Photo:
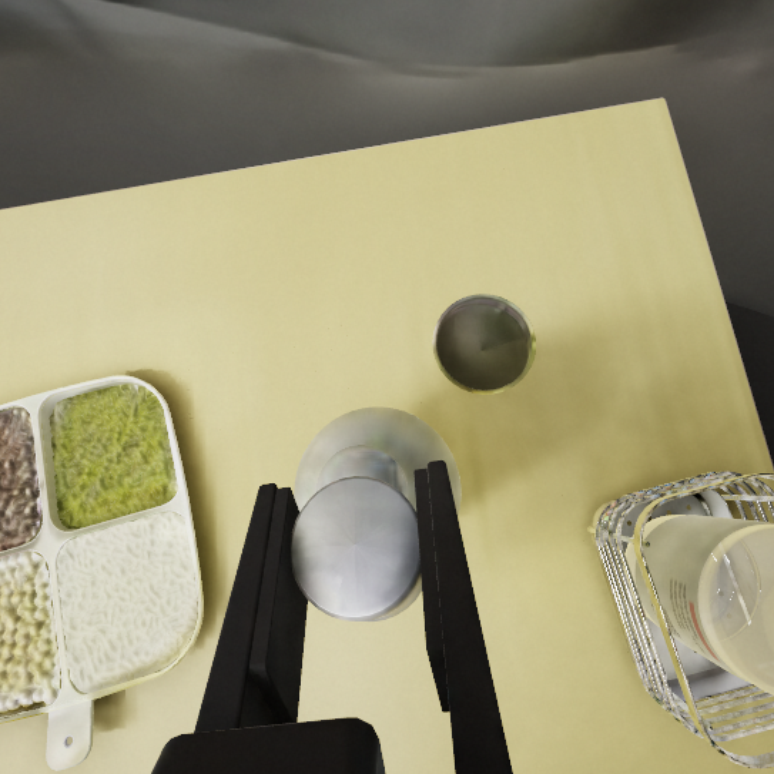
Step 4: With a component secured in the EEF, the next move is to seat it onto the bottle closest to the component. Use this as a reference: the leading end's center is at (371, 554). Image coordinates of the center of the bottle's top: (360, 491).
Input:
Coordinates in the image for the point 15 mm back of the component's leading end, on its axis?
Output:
(361, 548)

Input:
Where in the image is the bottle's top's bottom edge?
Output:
(360, 538)

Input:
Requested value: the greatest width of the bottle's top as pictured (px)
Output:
94

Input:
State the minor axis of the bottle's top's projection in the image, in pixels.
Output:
88

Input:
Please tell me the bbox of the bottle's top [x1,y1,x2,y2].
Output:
[316, 445, 405, 538]

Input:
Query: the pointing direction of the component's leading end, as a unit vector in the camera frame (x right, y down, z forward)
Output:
[0.14, 0.44, 0.89]

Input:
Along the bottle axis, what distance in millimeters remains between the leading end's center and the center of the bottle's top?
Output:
Unclear from nearly end-on: probably 33 to 55 mm. A side view would help.

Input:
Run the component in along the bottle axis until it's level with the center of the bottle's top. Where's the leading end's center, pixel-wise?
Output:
(383, 542)

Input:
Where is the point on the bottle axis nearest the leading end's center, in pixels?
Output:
(344, 491)

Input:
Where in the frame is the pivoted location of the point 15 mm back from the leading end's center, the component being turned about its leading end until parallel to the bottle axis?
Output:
(365, 561)

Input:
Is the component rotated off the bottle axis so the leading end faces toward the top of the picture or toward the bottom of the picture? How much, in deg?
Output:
10.1° down

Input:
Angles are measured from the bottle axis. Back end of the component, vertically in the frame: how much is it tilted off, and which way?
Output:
10.1°, up

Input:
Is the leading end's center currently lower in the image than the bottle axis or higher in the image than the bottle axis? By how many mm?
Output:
15 mm lower

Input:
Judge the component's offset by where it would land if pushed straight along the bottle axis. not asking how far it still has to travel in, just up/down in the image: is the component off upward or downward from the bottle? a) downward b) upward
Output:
a

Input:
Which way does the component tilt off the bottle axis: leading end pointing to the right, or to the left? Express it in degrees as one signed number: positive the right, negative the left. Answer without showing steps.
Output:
4.0

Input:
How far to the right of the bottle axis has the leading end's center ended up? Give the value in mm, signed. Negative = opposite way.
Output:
7

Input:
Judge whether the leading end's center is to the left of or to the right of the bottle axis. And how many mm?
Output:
7 mm right
